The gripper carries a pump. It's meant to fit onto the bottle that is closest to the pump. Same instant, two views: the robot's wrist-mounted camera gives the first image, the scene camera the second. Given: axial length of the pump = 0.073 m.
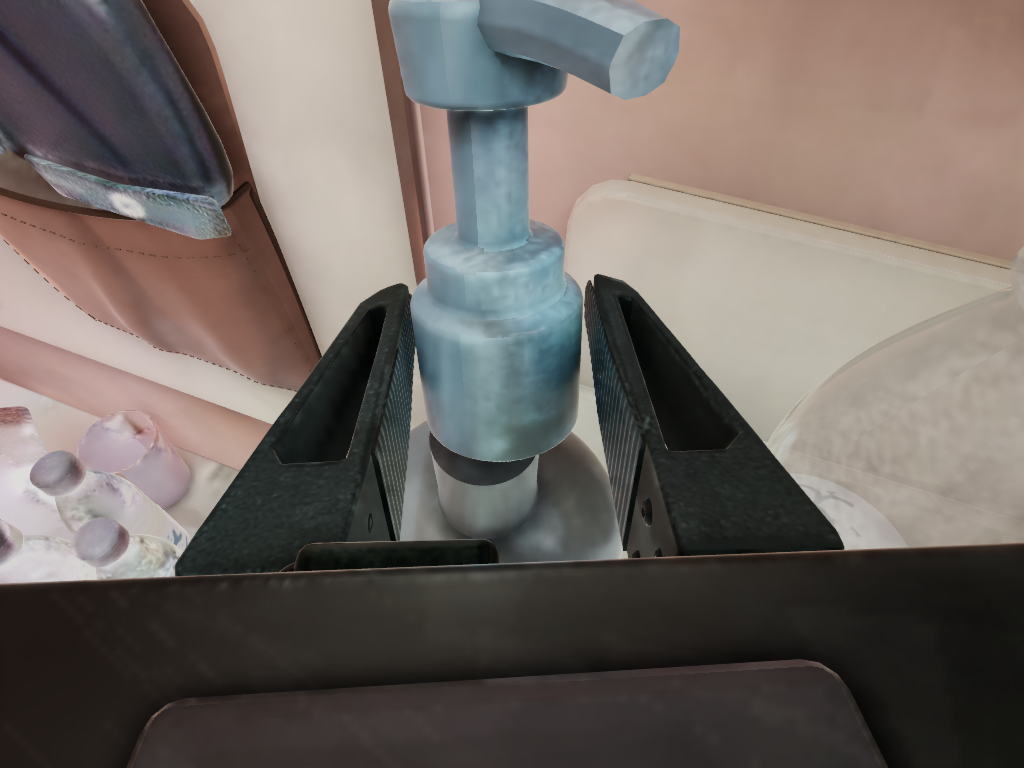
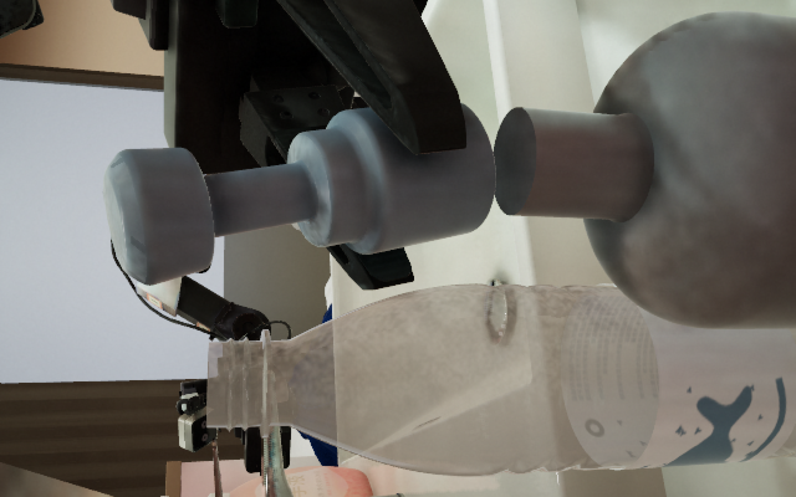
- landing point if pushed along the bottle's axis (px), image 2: (505, 169)
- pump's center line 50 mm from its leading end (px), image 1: (489, 148)
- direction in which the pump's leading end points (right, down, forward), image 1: [0.03, 0.80, 0.60]

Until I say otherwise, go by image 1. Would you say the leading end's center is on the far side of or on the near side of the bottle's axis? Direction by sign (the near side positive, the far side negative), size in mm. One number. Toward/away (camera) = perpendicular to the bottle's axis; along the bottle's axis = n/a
1.6

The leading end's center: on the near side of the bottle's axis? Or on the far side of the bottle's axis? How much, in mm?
near side, 1.6 mm
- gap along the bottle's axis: 11.6 mm

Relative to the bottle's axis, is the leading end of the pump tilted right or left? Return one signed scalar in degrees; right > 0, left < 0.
1

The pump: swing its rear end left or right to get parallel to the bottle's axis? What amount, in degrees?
right, 1°

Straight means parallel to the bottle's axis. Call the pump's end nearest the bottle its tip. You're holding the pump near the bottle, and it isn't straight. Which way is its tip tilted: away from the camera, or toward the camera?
toward
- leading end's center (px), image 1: (502, 411)
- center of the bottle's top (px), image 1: (484, 435)
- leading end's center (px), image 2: (456, 167)
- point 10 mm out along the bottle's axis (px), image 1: (483, 409)
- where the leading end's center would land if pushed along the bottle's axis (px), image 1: (502, 441)
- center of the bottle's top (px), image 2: (512, 161)

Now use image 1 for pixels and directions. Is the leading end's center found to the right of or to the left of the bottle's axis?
right

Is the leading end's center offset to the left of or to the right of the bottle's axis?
right
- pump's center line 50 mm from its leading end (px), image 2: (236, 202)
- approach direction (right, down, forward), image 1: [-0.01, 0.58, 0.81]

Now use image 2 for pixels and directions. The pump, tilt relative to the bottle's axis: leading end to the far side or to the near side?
far side

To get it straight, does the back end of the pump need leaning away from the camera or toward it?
Away from the camera

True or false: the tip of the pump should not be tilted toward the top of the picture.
True

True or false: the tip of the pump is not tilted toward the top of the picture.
False
